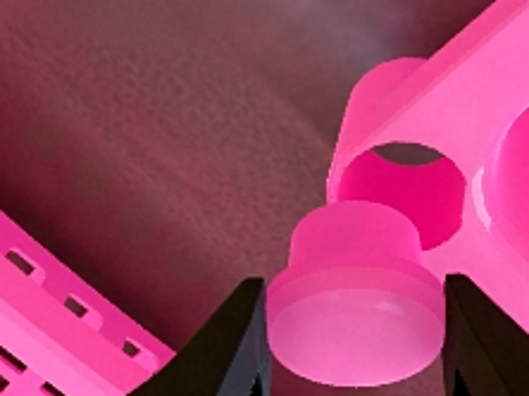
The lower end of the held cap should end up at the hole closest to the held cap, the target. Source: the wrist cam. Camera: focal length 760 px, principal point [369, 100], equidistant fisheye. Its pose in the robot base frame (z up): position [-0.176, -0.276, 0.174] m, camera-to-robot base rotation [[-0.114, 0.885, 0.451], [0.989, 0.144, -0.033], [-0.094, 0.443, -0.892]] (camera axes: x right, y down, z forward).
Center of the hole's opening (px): [403, 200]
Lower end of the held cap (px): [355, 245]
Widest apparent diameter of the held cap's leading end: 129 px
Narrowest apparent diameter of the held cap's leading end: 85 px
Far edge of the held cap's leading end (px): [349, 285]
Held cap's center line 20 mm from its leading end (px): [356, 342]
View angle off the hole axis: 34.0°
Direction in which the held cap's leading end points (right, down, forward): [-0.02, -0.61, 0.79]
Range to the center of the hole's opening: 13.5 cm
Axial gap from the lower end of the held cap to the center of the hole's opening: 9.0 mm
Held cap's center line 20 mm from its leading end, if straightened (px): [341, 325]
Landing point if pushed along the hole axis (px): [360, 215]
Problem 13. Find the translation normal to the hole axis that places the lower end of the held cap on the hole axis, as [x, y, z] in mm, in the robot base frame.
[-4.8, 7.1, 0.0]
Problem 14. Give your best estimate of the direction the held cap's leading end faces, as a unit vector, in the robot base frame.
[-0.18, -0.13, -0.98]
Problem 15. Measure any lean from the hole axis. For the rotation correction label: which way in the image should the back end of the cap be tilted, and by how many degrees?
Left, 7.4°
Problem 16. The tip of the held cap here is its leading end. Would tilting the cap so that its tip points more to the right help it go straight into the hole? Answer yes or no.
yes
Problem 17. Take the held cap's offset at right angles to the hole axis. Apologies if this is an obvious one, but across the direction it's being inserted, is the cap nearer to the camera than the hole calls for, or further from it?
further
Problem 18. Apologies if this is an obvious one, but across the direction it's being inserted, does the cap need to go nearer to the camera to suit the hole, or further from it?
nearer
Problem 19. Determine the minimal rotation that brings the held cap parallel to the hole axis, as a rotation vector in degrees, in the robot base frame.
[8, -10, 0]
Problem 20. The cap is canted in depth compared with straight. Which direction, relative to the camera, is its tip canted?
Toward the camera
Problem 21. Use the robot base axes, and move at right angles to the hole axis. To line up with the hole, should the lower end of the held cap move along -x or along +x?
-x
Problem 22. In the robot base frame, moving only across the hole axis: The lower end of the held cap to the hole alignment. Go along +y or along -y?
+y
